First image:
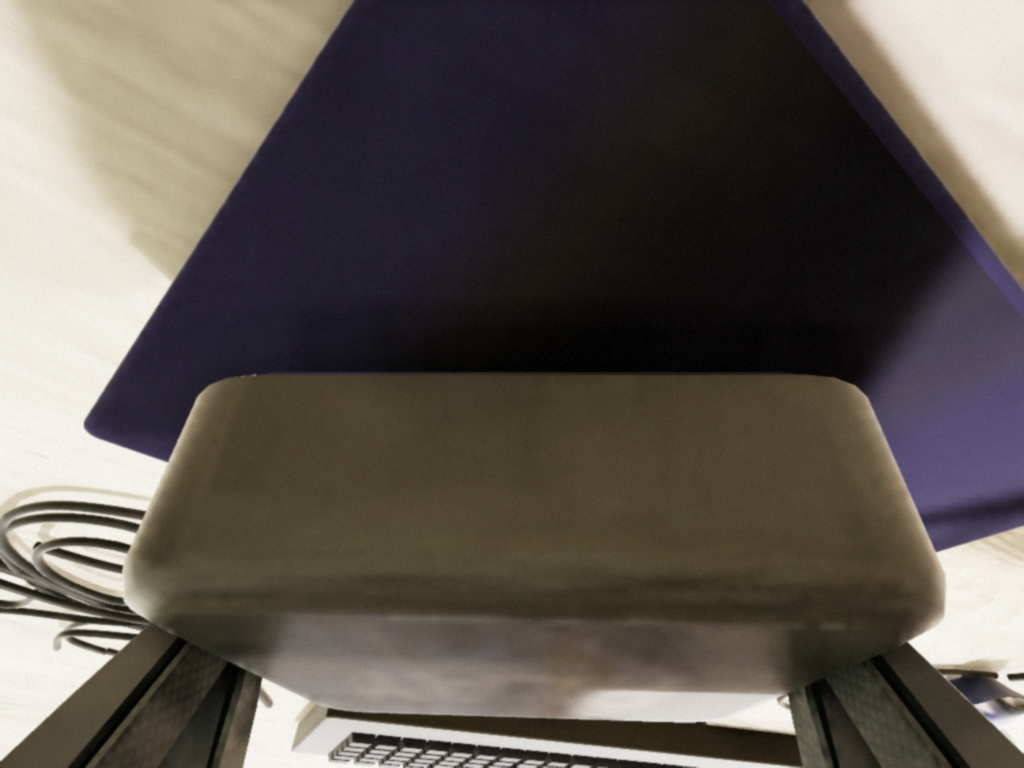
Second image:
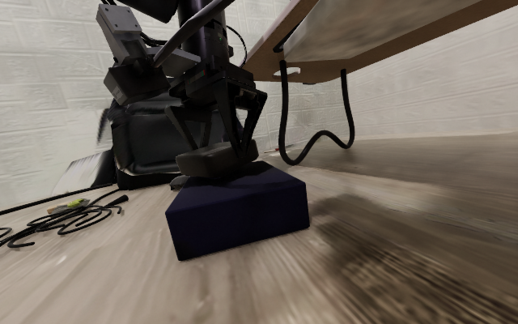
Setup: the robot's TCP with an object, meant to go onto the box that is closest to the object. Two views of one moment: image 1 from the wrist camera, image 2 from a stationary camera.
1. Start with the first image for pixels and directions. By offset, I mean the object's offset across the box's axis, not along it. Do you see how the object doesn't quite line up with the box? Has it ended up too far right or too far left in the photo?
It's ended up too far left.

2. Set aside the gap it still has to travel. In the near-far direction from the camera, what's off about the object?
It's too near the camera.

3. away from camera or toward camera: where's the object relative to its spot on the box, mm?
toward camera, 3.1 mm

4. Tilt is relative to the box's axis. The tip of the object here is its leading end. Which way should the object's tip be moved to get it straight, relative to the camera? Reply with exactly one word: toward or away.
away

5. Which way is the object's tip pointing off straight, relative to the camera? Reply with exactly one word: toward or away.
toward
